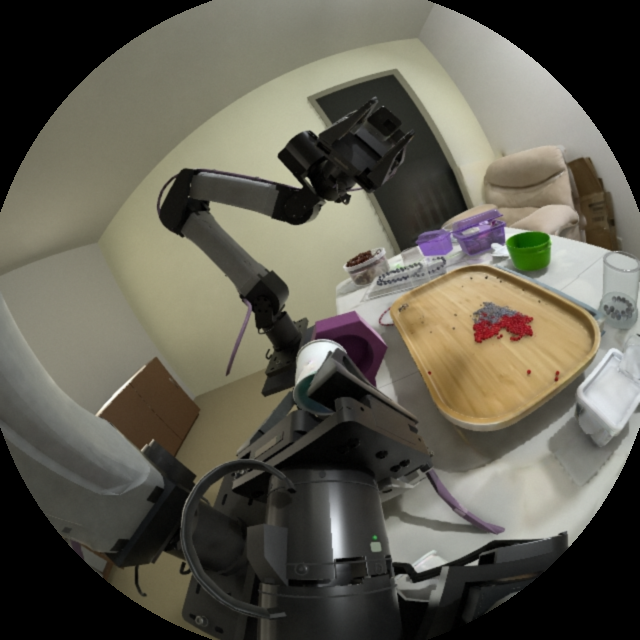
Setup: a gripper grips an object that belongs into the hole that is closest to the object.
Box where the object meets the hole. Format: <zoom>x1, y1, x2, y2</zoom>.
<zoom>240, 280, 410, 450</zoom>
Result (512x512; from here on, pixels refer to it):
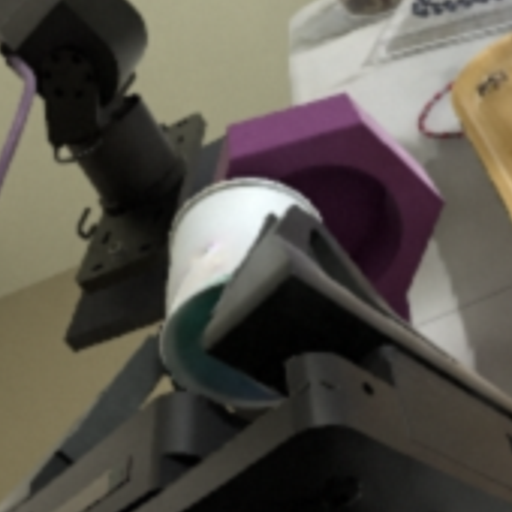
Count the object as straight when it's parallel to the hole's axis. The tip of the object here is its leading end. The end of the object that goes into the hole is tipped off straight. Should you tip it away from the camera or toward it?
away
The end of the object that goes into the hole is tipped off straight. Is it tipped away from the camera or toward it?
toward
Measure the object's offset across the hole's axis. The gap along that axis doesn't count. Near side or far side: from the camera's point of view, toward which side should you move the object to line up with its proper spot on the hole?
Far side
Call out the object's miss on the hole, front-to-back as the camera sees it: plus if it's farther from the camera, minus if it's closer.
-5.5 mm
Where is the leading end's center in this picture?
(247, 245)
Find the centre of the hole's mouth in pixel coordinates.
(323, 238)
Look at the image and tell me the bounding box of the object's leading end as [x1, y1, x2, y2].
[169, 178, 324, 304]
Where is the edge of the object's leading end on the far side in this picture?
(261, 302)
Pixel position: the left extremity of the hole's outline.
(243, 255)
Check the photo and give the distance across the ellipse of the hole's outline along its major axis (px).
162 px
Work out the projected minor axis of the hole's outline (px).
137 px
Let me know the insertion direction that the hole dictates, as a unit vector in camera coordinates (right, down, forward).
[-0.05, -0.36, 0.93]
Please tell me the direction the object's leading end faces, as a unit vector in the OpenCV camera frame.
[-0.03, -0.44, 0.90]
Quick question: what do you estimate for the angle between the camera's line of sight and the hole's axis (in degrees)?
32°
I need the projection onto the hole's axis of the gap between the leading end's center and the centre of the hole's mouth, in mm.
3.6 mm
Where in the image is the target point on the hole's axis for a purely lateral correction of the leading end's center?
(325, 244)
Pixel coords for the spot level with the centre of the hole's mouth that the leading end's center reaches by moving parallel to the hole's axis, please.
(246, 239)
